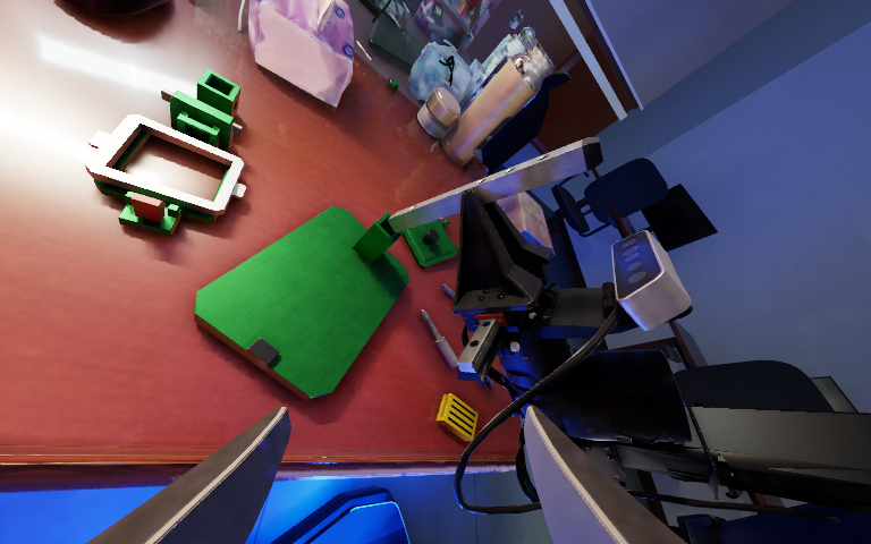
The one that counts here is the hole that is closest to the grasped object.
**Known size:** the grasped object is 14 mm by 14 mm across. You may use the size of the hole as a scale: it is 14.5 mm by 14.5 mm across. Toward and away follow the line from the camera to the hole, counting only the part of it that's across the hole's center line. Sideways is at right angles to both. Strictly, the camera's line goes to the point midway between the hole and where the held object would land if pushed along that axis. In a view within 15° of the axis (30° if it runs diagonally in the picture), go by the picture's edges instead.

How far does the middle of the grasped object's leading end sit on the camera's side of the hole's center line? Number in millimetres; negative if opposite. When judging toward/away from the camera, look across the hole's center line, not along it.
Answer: 1

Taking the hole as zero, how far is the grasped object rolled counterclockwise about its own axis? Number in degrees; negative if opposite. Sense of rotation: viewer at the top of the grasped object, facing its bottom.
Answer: -2

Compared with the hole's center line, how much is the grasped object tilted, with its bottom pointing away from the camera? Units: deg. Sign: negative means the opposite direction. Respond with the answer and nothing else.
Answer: 4

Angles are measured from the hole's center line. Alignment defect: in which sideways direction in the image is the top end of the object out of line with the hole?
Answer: Right

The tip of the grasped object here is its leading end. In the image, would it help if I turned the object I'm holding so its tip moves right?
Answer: Yes

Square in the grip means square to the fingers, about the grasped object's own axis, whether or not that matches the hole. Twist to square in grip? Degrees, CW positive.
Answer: +10°

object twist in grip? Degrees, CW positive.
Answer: -10°

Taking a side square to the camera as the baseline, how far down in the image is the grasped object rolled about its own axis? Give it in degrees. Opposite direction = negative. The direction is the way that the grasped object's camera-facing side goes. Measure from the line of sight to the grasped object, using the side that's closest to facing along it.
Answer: 14

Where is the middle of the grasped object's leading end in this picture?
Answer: [394, 223]

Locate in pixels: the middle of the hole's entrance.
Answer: [390, 226]

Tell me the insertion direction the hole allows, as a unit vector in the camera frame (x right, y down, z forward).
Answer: [-0.63, 0.41, 0.65]

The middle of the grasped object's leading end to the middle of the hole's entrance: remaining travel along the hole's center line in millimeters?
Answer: 7 mm

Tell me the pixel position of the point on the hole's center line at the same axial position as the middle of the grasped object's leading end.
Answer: [394, 222]

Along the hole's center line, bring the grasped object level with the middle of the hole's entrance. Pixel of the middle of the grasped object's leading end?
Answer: [390, 227]
